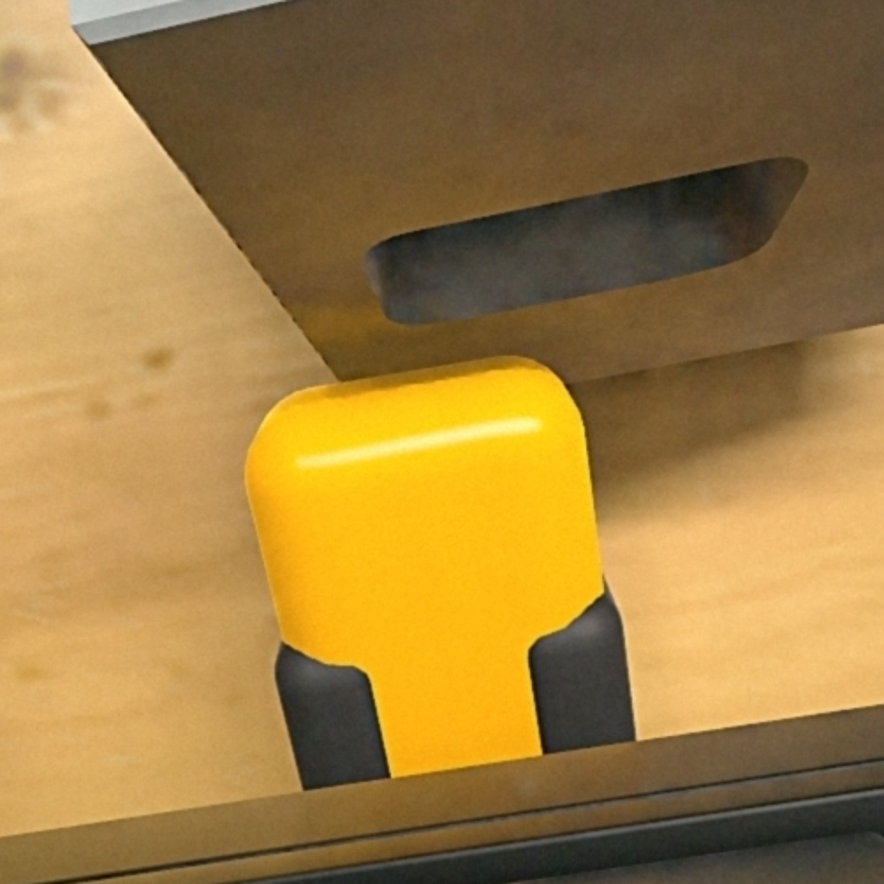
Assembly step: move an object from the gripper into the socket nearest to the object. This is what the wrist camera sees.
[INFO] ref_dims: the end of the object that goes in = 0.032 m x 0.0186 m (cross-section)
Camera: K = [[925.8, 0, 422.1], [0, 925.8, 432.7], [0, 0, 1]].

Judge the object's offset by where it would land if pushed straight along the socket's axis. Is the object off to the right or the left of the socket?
It's off to the left.
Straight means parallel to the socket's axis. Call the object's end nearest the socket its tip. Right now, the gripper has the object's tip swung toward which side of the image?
Right
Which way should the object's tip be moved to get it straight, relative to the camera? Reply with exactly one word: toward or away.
away
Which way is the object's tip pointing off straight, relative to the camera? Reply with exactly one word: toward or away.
toward
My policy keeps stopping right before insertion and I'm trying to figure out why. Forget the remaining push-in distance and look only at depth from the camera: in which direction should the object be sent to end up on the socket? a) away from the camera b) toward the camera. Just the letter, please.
b
